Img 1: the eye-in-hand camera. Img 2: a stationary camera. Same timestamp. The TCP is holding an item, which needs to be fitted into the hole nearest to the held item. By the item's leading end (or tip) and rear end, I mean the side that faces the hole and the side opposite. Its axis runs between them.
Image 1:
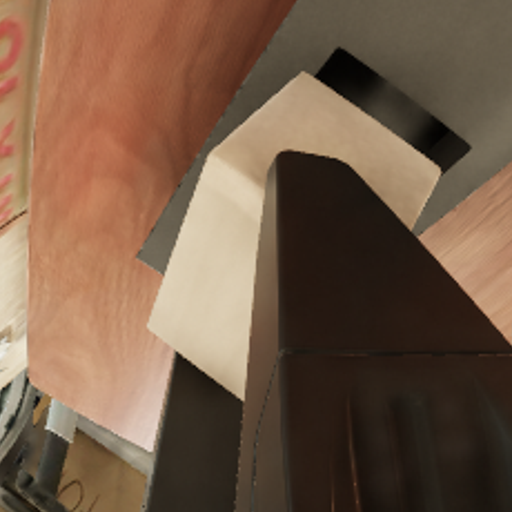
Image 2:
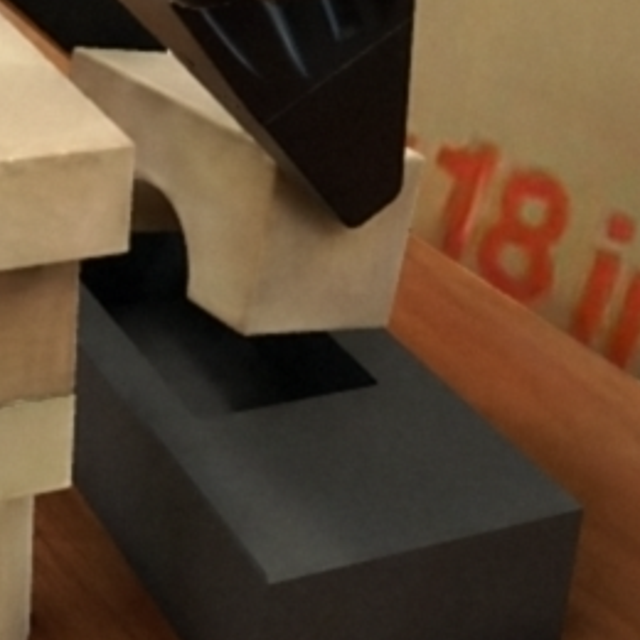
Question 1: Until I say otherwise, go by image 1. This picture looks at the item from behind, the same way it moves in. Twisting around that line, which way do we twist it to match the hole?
Clockwise.
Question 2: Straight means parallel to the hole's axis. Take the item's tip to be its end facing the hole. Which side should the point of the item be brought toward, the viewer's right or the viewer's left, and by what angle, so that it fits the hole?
The viewer's left, 11°
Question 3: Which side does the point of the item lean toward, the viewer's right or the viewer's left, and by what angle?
The viewer's right, 11°
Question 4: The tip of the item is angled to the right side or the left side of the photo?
It is angled to the right side.
